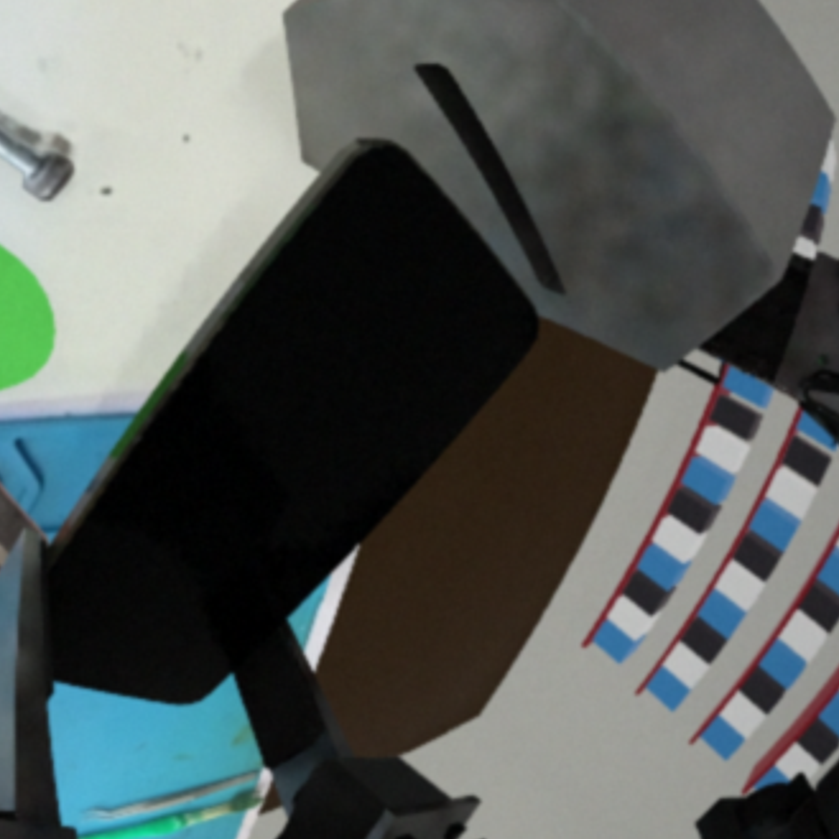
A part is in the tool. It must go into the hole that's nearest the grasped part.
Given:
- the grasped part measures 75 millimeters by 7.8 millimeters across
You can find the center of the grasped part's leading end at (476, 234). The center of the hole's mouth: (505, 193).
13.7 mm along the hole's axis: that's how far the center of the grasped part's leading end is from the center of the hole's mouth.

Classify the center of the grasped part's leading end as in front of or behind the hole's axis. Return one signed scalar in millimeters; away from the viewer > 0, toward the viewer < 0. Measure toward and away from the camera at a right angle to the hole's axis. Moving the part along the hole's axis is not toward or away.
0.0

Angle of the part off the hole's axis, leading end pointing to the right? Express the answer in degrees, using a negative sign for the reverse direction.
2

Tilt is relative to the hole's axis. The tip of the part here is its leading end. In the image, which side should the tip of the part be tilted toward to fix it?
Left

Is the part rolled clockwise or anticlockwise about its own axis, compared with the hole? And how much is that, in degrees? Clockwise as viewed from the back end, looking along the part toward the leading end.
5° anticlockwise

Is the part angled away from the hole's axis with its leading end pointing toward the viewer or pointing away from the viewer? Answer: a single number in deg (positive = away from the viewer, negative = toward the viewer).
-10

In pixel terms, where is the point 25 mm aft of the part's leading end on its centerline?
(409, 315)

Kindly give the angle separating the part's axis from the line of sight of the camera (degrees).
75

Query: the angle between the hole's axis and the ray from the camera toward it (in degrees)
61

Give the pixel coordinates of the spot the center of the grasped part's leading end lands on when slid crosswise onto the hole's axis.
(475, 233)

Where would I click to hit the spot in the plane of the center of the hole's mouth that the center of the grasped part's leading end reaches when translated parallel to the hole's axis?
(506, 193)
